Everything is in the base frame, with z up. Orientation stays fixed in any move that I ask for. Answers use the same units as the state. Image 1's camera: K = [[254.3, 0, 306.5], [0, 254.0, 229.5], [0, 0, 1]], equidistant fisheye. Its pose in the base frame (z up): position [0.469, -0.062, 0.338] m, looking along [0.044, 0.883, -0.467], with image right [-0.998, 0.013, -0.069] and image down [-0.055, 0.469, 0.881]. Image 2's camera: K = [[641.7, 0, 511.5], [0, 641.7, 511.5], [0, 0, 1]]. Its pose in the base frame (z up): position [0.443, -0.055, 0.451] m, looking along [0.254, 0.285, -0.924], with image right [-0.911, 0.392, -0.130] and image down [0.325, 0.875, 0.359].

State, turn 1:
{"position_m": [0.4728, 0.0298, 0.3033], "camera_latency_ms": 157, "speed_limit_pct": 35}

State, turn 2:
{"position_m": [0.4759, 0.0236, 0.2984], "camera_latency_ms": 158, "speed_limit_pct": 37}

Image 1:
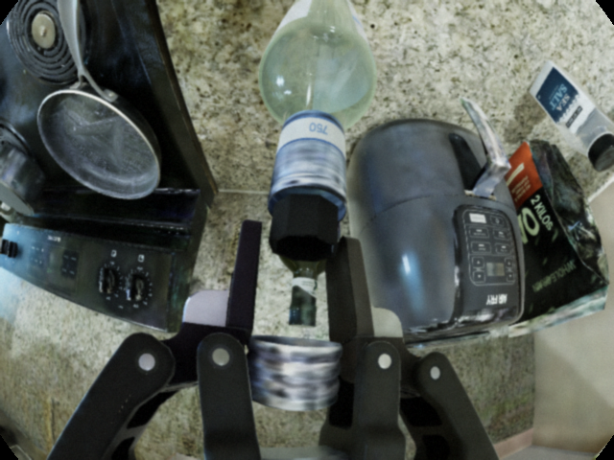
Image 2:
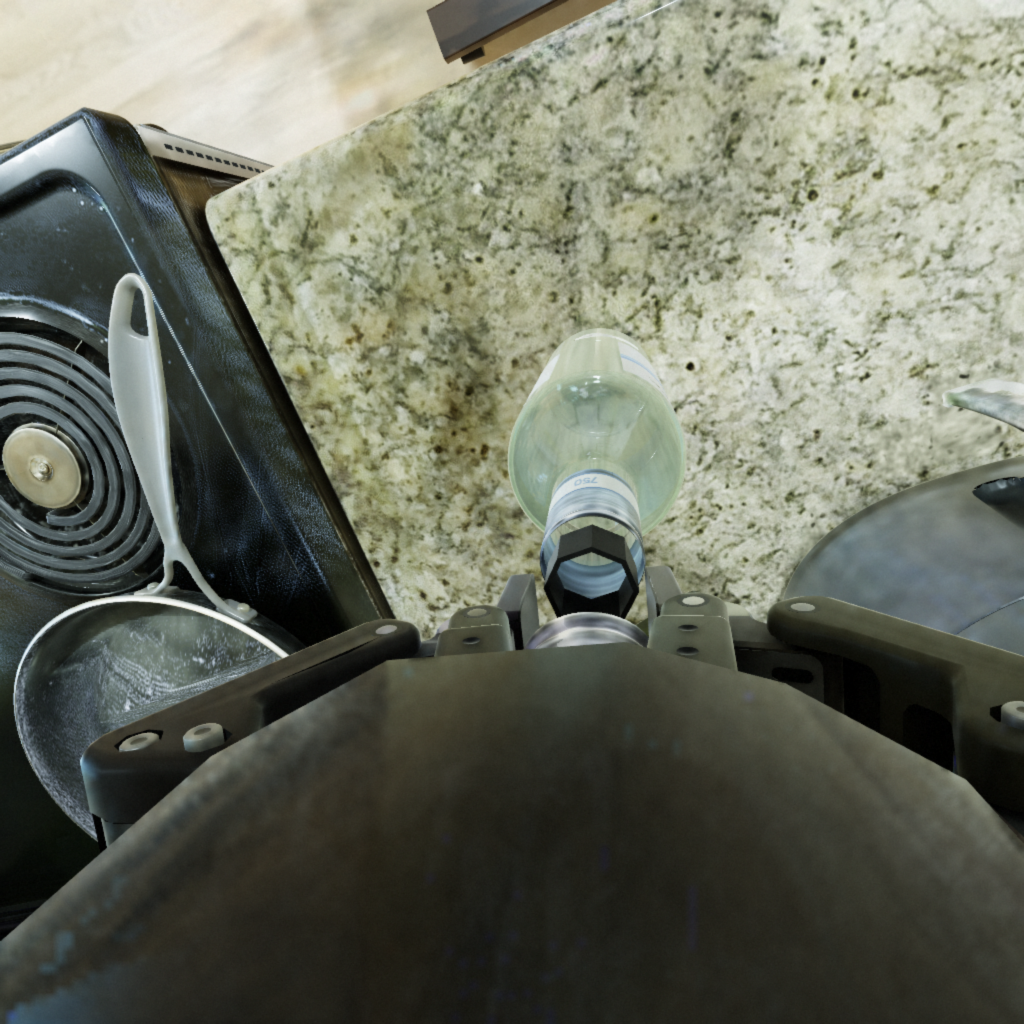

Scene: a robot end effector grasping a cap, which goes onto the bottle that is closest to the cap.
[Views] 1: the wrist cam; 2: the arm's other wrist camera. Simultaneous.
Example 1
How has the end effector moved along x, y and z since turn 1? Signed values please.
[0.0031, -0.0062, -0.0049]
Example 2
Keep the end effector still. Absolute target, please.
[0.4759, 0.0236, 0.2984]
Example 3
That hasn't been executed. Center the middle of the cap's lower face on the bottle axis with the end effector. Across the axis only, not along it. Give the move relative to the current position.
[-0.0004, -0.0019, 0.0000]
